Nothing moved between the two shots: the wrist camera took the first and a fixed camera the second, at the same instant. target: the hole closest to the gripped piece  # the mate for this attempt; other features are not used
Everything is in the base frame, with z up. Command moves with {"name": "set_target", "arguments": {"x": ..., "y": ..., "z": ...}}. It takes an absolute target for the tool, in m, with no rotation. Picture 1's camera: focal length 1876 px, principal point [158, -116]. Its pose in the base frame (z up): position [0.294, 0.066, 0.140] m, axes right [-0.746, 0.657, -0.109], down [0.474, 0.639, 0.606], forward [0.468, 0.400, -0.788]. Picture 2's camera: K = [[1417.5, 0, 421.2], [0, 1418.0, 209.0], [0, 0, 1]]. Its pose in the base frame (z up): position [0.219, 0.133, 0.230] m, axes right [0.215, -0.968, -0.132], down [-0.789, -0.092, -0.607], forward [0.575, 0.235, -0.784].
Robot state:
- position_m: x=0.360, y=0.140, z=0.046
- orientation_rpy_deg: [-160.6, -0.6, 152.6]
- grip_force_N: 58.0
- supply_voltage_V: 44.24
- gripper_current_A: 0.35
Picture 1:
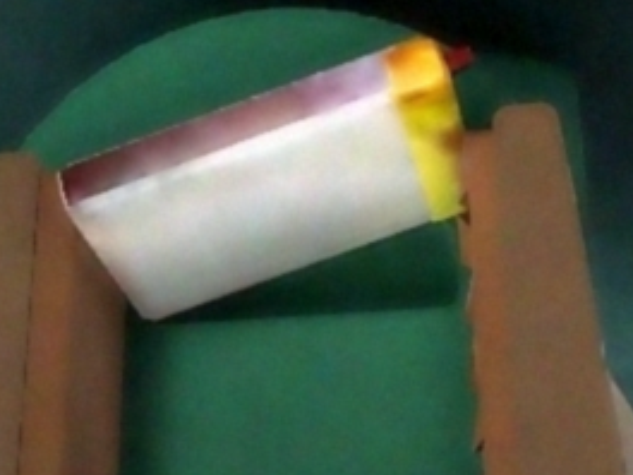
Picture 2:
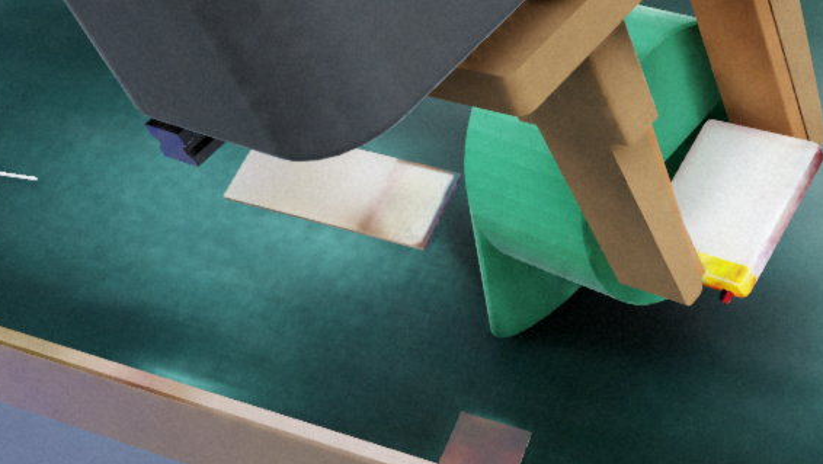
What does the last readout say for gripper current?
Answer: 0.35 A
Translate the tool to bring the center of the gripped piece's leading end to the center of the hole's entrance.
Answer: {"name": "set_target", "arguments": {"x": 0.364, "y": 0.139, "z": 0.047}}
